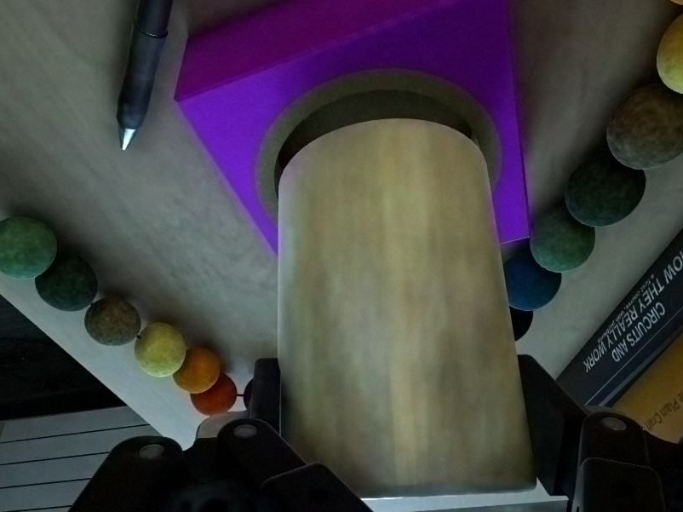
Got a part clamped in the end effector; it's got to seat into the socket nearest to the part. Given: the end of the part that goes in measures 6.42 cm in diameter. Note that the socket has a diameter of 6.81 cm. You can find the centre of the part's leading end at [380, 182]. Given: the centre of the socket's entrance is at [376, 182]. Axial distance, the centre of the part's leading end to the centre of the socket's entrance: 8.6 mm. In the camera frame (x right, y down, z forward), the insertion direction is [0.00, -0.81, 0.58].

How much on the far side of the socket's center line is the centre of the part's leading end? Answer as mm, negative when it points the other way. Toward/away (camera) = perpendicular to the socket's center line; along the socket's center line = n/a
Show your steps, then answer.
Leading end at [380, 182], socket at [376, 182]
Gap along the axis ≈ 8.6 mm
Pushed straight in, it lands at [378, 163]
Its miss has a component of 17.7 px toward the camera
Scale that way ≈ 2.38 px/mm
Offset = 17.7 / 2.38 = 7.4 mm
Final answer: -7.4
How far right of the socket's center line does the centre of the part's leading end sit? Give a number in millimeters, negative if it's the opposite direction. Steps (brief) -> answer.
Leading end at [380, 182], socket at [376, 182]
Gap along the axis ≈ 8.6 mm
Pushed straight in, it lands at [378, 163]
Its miss has a component of 4.0 px right
Scale that way ≈ 3.11 px/mm
Offset = 4.0 / 3.11 = 1.3 mm
Final answer: 1.3
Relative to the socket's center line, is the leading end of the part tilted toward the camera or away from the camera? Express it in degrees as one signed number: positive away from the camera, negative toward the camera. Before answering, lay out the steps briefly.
If it were straight, the part would be seen about 42° from end-on
It's seen about 58° from end-on
Its tail end leans 58 - 42 = 16° away from the camera, so its leading end points toward the camera
Final answer: -16
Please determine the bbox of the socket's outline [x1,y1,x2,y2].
[274, 89, 481, 251]
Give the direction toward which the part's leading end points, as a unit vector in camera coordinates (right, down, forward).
[-0.03, -0.94, 0.34]
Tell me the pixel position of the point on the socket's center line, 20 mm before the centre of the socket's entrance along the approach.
[380, 225]
